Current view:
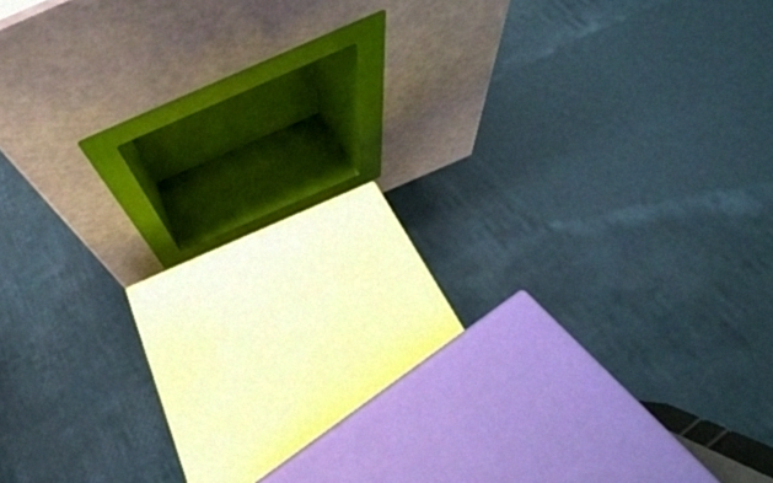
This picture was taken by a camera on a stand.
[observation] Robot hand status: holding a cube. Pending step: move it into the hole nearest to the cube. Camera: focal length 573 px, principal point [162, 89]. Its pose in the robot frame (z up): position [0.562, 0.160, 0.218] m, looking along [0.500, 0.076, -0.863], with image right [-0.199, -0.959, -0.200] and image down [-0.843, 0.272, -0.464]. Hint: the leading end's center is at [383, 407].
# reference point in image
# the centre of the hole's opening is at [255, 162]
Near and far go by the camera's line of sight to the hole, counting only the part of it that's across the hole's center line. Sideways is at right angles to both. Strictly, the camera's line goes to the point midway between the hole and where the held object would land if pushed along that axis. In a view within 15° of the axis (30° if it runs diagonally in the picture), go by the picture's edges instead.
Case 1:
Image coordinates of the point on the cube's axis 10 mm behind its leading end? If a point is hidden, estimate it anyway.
[425, 464]

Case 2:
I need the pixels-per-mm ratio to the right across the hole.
4.1

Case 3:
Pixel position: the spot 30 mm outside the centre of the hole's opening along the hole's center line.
[312, 271]

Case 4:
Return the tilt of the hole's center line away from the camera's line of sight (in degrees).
59

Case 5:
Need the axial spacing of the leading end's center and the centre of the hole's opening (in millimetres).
57.2

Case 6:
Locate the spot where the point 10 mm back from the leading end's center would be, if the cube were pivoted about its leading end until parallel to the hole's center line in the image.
[416, 469]

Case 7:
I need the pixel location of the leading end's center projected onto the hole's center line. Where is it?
[383, 407]

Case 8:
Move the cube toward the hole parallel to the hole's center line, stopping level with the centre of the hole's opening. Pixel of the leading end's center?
[256, 162]

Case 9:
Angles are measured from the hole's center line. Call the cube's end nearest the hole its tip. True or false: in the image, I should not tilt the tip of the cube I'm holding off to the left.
True

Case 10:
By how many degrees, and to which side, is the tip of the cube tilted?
10° to the left

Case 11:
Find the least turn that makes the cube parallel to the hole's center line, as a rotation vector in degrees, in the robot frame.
[-3, 2, -11]

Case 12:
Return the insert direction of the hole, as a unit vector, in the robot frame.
[0.97, 0.14, -0.20]

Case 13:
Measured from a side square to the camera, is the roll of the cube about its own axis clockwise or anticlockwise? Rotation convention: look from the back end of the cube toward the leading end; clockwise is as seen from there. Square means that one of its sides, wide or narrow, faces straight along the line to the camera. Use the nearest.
clockwise
